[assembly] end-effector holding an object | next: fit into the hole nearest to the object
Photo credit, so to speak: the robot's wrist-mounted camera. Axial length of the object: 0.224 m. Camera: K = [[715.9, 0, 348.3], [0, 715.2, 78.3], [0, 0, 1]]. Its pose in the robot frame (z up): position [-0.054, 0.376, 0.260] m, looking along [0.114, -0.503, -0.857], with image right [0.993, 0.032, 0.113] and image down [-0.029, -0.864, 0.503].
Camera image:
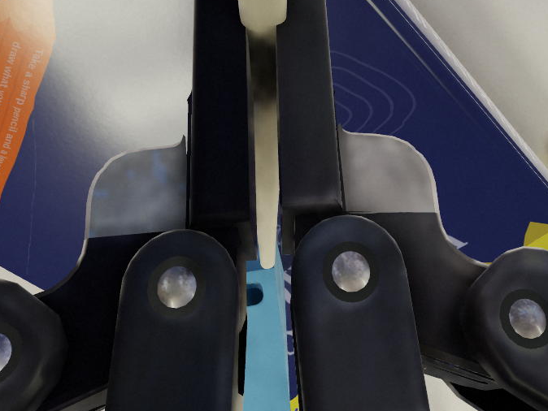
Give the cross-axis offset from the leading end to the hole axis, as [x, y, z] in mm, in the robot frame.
[-6.2, -2.5, 3.6]
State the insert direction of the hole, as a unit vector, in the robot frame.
[0.00, -0.83, -0.56]
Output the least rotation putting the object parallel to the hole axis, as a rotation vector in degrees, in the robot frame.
[2, 0, 0]
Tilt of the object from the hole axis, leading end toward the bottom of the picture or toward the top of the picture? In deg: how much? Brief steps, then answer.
Leading end at (267, 263)
50 mm back along its center line: (266, 216)
If it were straight, that would be at (265, 222)
The difference has a component of 6.2 px toward the top of the picture
At about 4.06 px/mm, that's 6.2 / 4.06 = 1.5 mm
Its back end leans asin(1.5 / 50) = 2° that way, so its leading end points toward the bottom of the picture
Answer: down, 2°
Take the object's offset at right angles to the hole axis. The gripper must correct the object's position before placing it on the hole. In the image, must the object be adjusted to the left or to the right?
To the left
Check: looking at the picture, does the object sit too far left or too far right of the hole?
Too far right
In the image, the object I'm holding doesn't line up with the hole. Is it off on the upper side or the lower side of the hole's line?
upper
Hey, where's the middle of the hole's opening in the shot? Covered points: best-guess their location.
(250, 293)
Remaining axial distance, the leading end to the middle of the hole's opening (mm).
Unclear from nearly end-on: roughly 9 to 36 mm. A side view would help.
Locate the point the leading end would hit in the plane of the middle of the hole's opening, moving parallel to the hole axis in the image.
(268, 279)
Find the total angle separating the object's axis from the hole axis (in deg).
2°
